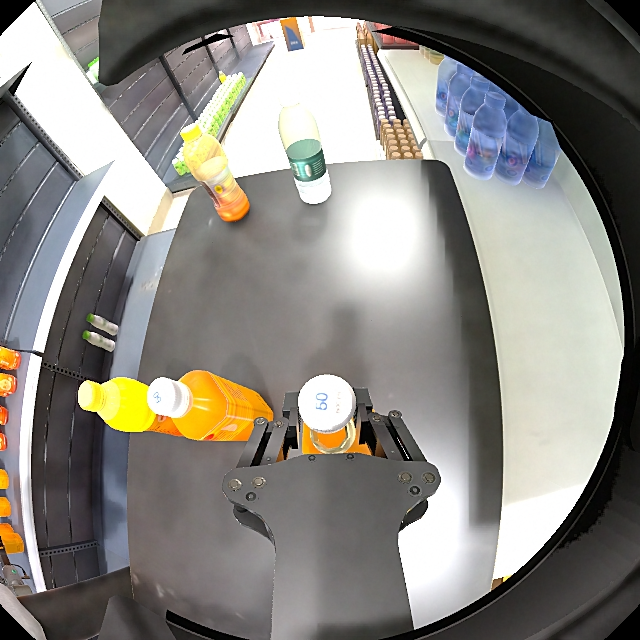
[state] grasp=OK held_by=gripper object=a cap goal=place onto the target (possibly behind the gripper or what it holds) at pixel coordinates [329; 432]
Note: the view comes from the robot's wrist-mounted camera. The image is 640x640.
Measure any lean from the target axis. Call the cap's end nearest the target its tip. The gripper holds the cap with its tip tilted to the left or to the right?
The tip is tilted to the left.
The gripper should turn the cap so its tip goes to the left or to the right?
So the tip goes to the right.
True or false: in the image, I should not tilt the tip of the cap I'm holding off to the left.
True
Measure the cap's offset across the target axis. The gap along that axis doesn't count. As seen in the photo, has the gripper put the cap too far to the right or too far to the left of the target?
It has put it too far to the right.
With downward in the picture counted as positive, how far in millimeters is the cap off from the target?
-15.3 mm
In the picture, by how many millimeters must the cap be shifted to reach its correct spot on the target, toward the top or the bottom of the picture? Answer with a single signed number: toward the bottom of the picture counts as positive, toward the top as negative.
+15.3 mm
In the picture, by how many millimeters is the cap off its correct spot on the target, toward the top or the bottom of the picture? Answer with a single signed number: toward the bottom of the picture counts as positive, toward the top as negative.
-15.3 mm
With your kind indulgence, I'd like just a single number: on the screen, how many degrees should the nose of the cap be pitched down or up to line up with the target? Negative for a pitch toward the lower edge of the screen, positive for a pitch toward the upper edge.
+4°
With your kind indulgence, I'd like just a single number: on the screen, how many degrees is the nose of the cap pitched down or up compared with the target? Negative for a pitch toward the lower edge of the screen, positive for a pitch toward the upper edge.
-4°
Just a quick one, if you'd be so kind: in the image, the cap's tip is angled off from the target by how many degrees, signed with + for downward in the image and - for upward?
+4°
